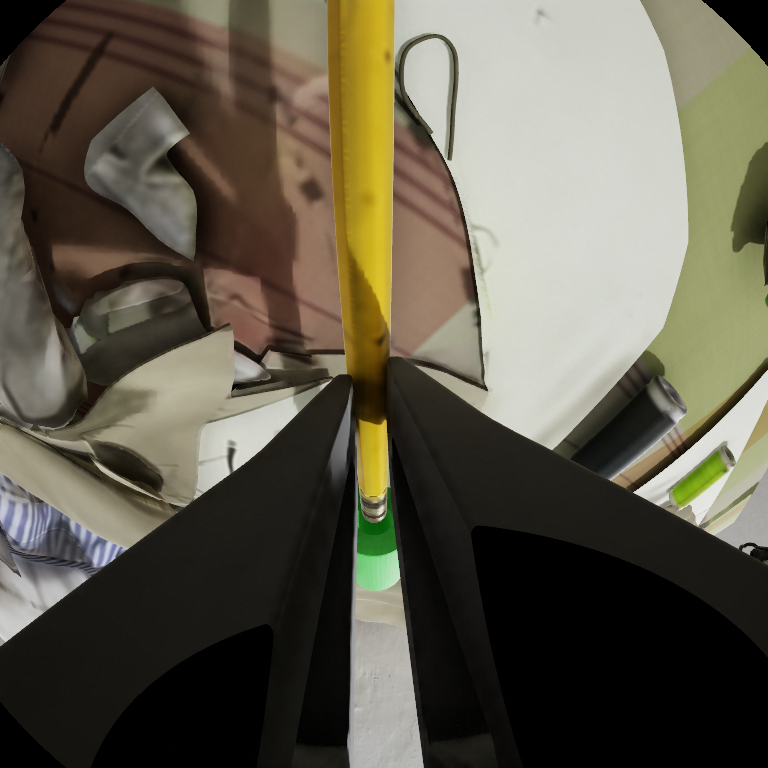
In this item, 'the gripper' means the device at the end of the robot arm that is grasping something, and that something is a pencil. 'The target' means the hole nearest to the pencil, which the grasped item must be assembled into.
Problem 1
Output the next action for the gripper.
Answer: It's lined up and straight, so slide it straight in.

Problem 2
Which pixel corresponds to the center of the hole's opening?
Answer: [374, 518]

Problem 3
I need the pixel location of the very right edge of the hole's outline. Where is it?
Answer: [392, 518]

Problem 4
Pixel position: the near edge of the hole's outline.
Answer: [374, 535]

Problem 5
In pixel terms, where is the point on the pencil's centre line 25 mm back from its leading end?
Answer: [372, 474]

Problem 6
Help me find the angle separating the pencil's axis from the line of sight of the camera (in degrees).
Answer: 24.0 deg

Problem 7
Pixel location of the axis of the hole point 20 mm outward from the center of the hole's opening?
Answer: [373, 493]

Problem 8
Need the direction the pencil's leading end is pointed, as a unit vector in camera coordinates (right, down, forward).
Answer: [0.00, 0.71, 0.70]

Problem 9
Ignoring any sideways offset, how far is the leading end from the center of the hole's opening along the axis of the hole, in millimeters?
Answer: 8.7 mm

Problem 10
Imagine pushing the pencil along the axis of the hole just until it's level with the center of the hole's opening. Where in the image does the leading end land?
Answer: [374, 522]

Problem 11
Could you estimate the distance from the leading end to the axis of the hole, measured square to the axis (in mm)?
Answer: 1.5 mm
